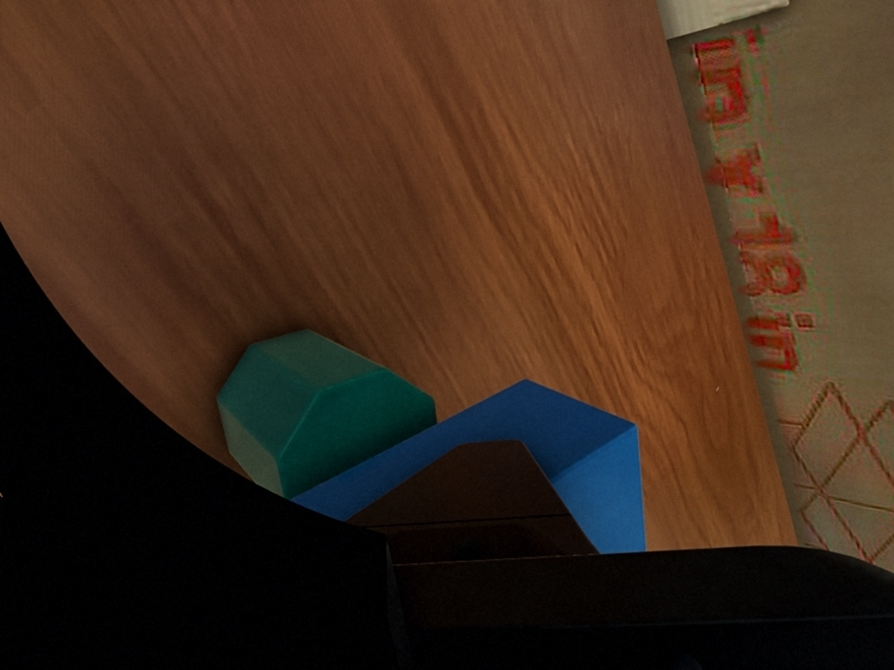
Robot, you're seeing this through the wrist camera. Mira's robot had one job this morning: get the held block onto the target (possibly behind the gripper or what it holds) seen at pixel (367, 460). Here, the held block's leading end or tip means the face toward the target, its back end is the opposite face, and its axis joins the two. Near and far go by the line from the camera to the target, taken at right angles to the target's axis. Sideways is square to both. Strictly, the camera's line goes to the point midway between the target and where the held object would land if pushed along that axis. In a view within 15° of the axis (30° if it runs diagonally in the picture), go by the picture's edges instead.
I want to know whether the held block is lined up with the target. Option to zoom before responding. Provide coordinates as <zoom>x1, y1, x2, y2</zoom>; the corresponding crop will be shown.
<zoom>170, 220, 590, 640</zoom>
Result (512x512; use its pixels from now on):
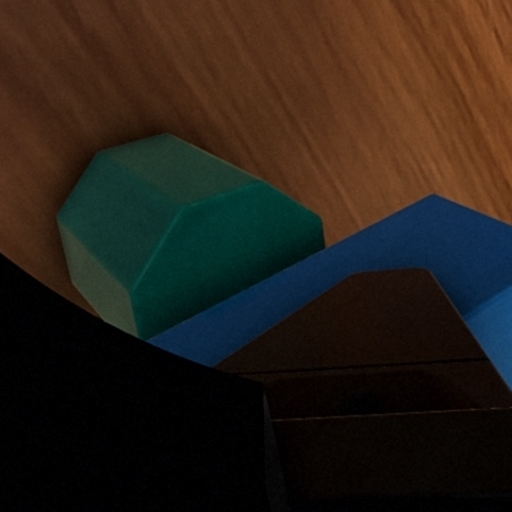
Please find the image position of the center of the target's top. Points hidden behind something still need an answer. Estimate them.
[240, 292]
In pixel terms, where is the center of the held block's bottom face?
[304, 341]
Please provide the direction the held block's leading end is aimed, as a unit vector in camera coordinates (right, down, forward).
[-0.57, -0.22, 0.79]
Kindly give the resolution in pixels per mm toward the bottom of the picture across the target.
6.2
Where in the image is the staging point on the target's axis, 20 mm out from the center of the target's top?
[305, 342]
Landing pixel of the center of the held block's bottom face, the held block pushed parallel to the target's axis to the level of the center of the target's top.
[267, 313]
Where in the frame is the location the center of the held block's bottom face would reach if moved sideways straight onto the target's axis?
[275, 319]
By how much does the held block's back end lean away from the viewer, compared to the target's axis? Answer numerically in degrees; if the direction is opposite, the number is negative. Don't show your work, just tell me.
1
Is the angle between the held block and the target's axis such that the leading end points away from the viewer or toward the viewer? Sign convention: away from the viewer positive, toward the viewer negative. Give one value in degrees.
-1
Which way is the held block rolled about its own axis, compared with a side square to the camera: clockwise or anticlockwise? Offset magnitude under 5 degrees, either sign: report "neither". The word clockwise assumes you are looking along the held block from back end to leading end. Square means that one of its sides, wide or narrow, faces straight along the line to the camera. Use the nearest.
clockwise
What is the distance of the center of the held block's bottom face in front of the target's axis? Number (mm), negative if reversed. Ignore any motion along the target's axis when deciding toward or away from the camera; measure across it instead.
-7.3
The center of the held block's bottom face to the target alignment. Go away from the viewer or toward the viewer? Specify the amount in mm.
toward, 7.3 mm
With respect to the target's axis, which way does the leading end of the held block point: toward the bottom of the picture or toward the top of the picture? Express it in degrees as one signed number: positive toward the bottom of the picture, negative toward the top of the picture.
0
